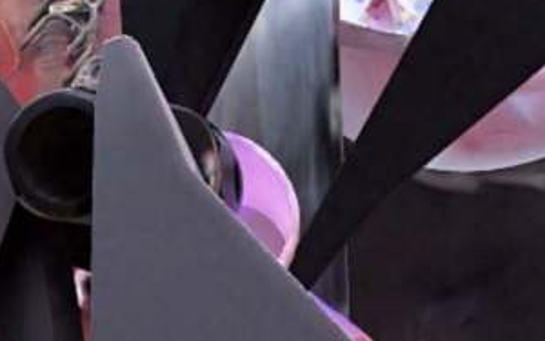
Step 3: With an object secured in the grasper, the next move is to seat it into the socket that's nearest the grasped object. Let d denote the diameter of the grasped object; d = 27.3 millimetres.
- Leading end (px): (162, 189)
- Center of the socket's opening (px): (207, 218)
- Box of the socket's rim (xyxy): [125, 139, 289, 300]
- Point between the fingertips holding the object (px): (73, 93)
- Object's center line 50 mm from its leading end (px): (70, 156)
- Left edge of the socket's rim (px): (125, 219)
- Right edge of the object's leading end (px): (244, 187)
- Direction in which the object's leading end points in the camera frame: [0.17, 0.12, 0.98]
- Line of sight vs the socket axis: 12°
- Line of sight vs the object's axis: 13°

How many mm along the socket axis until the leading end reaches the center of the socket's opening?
Can't tell exactly when looking along the axis: about 0 to 7 mm. A look from the side would help.
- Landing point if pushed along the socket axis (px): (166, 194)

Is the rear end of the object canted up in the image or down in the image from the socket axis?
Down

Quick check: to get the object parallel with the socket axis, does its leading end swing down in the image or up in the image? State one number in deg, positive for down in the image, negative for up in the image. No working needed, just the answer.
8

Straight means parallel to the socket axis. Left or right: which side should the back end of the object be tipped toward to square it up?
Right

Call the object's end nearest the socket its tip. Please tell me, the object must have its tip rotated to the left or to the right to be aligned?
To the left.

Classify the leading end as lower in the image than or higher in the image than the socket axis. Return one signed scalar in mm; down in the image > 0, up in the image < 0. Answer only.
-4.3

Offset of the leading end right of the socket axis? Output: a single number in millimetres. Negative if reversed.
-7.0
